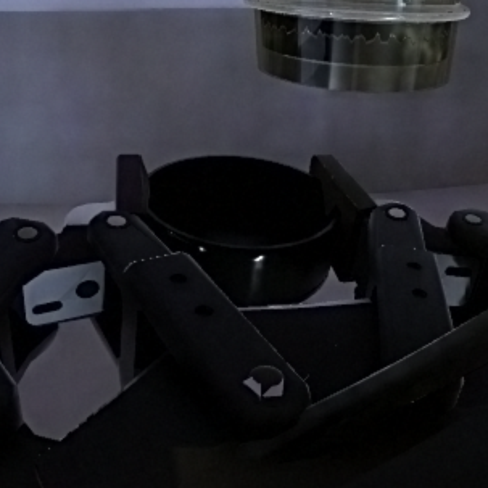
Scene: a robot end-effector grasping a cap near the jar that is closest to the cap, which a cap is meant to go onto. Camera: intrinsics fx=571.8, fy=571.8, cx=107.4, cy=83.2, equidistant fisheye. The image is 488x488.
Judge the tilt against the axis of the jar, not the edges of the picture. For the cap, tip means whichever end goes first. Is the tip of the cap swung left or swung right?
It's swung right.
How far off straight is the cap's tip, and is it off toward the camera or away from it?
2°, toward the camera
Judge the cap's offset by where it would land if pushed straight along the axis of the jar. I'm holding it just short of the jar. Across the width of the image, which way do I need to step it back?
To the right.
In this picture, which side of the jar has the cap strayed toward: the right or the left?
It has strayed toward the left.
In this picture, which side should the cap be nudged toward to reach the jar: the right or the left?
It should be nudged toward the right.
